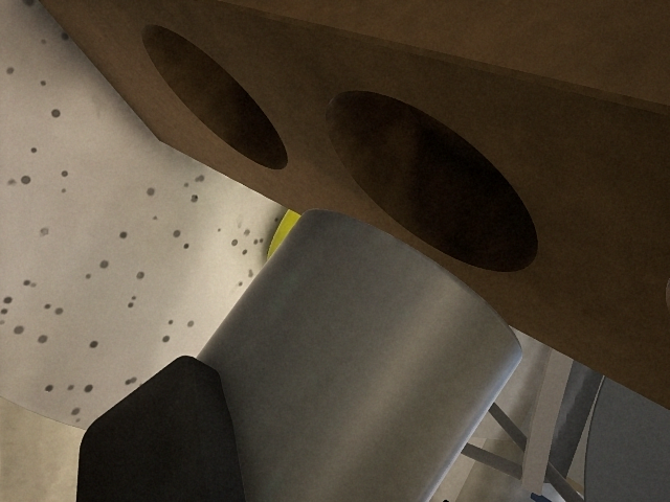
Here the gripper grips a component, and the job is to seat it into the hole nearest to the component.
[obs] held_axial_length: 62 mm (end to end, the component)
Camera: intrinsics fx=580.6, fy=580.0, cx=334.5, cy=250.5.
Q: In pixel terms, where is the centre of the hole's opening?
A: [423, 189]

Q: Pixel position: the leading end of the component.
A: [411, 282]

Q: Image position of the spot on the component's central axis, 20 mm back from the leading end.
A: [343, 382]

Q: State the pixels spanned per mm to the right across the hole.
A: 5.7

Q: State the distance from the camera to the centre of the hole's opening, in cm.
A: 10.4 cm

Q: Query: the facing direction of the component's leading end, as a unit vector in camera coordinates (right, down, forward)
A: [0.57, -0.80, 0.17]

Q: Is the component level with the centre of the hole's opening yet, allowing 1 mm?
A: no

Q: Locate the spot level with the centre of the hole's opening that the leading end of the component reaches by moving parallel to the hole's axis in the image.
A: [461, 217]

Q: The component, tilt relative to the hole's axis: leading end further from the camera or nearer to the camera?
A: nearer

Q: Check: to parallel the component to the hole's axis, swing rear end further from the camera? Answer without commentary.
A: no

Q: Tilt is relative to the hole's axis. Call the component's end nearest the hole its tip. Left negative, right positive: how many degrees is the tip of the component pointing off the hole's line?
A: -4°

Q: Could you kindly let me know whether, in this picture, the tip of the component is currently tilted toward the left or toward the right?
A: The tip is tilted toward the left.
